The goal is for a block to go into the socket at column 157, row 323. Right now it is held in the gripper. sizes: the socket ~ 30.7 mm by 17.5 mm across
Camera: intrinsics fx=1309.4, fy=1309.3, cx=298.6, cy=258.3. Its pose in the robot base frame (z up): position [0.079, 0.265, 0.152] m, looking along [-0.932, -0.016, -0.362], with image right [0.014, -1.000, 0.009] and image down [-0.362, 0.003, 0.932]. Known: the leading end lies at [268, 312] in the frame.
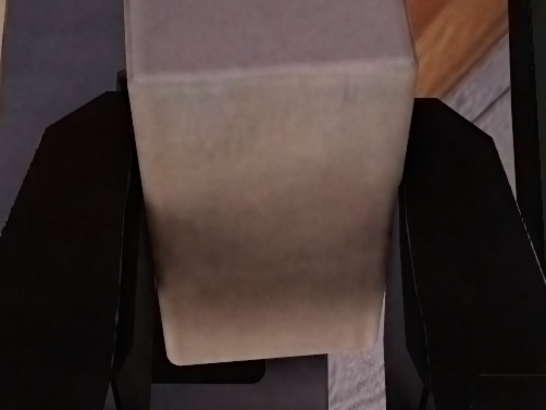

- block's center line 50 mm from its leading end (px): [268, 87]
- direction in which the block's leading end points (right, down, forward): [-0.02, 0.52, 0.85]
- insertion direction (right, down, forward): [-0.02, 0.36, 0.93]
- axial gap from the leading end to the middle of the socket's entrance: 2.2 mm
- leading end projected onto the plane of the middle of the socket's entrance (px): [268, 318]

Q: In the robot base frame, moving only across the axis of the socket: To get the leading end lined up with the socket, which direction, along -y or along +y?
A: +y

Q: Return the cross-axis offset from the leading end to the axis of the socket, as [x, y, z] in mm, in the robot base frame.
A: [0.1, 15.8, 0.9]

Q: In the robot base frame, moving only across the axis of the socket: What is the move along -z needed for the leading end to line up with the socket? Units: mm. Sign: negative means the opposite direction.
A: -0.9

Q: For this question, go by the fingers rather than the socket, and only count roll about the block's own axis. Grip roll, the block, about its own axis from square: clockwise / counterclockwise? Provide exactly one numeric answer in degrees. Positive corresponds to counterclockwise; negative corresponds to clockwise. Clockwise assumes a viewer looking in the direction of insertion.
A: 5

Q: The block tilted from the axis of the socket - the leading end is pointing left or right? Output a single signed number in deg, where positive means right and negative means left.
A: -1

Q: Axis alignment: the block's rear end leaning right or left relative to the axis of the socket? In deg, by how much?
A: right, 1 degree

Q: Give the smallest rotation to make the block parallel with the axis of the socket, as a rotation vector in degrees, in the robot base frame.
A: [0, -10, 0]

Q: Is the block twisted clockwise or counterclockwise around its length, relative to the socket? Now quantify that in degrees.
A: counterclockwise, 5 degrees

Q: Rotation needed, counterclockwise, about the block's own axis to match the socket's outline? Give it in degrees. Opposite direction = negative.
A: -5

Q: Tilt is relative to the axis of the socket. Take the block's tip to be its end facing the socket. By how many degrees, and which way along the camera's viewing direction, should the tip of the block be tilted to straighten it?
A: 10° away from the camera

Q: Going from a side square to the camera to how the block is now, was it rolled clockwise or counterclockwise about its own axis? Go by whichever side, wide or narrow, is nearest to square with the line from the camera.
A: counterclockwise
